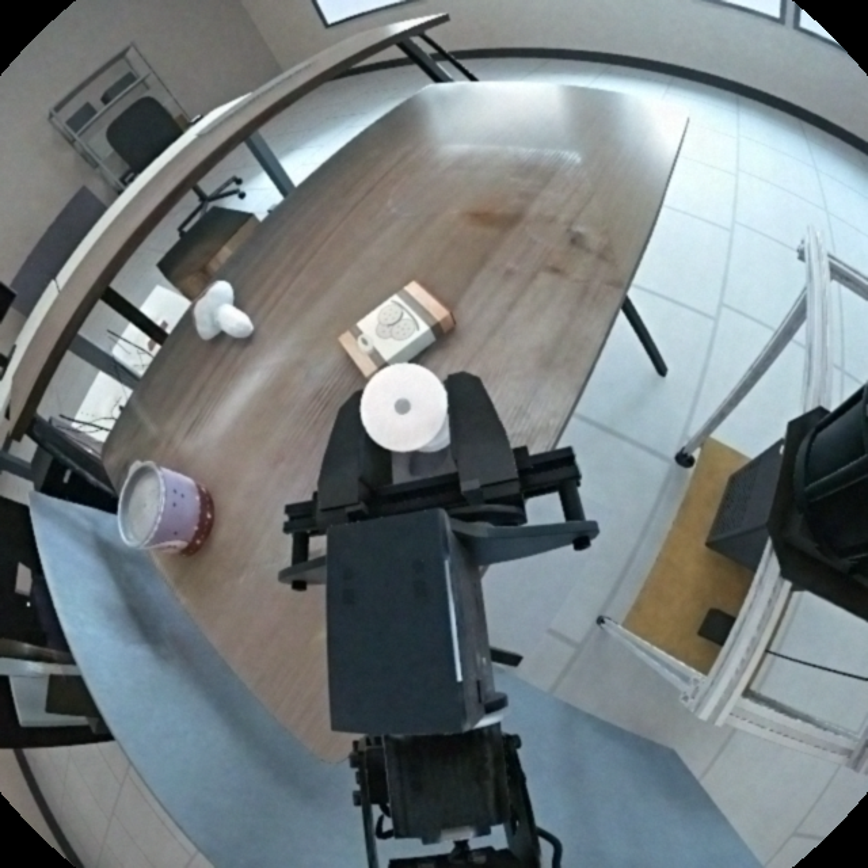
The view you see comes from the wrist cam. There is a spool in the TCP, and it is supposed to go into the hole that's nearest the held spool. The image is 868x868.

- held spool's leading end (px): (427, 418)
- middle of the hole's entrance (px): (418, 444)
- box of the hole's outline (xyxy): [388, 414, 450, 476]
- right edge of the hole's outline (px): (450, 441)
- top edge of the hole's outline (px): (419, 415)
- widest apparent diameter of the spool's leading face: 66 px
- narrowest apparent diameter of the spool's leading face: 64 px
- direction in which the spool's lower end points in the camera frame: [0.16, 0.04, 0.99]
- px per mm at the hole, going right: 2.0
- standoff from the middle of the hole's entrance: 10.0 mm
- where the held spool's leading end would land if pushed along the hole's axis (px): (433, 427)

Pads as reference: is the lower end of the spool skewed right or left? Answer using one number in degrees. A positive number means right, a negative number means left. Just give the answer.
-2

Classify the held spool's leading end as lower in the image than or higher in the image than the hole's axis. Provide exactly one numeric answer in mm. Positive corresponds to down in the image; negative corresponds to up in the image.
-8.2

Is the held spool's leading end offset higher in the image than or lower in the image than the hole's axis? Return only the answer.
higher

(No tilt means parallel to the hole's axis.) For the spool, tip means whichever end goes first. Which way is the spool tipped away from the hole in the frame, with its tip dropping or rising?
rising

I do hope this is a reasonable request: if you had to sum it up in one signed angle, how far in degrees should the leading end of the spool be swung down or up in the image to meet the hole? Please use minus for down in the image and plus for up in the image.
-19°

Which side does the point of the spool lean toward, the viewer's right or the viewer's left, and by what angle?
The viewer's left, 6°
